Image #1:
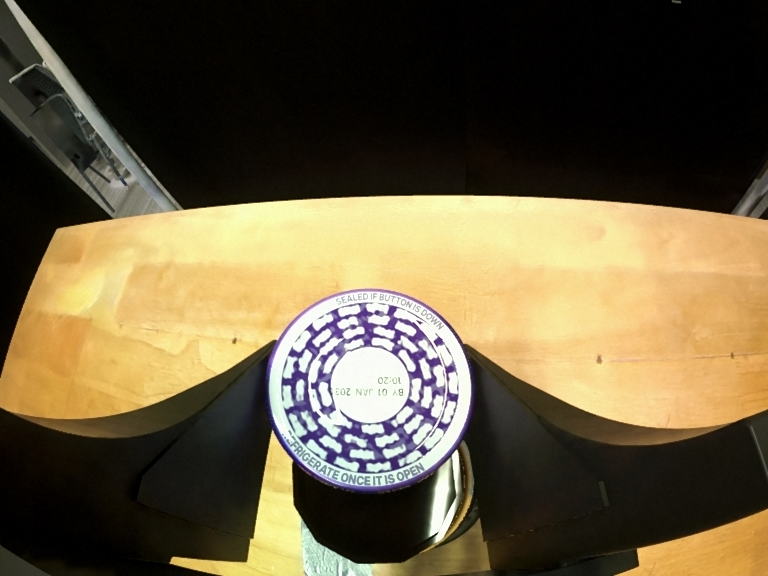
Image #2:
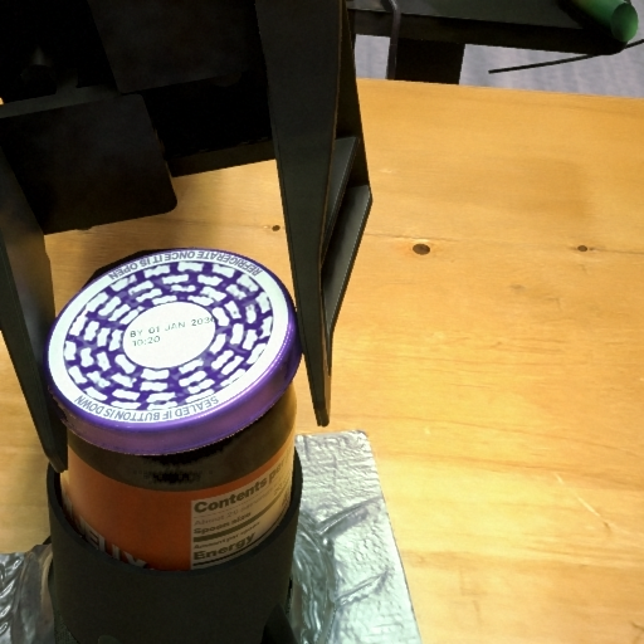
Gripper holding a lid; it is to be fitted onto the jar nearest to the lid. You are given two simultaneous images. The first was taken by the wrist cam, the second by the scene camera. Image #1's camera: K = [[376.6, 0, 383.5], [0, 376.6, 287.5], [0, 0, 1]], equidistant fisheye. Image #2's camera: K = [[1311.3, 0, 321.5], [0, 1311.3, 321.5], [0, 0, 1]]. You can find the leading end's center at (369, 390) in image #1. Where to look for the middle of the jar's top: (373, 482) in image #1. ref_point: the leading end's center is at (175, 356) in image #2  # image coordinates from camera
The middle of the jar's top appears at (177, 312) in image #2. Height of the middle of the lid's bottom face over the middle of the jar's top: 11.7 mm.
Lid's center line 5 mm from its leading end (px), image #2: (171, 343)
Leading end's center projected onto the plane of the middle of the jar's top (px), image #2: (175, 389)
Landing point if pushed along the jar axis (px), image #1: (376, 396)
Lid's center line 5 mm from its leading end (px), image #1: (370, 386)
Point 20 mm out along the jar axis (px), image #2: (177, 257)

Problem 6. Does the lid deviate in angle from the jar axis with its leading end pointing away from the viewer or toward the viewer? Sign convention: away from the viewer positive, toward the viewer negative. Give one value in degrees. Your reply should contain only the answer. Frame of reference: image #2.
1.3

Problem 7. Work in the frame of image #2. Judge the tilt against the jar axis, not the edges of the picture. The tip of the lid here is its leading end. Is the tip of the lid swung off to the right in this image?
Yes.

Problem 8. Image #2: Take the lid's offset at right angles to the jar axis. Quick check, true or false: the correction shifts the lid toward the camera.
False
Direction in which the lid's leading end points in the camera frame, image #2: [0.14, 0.72, 0.68]
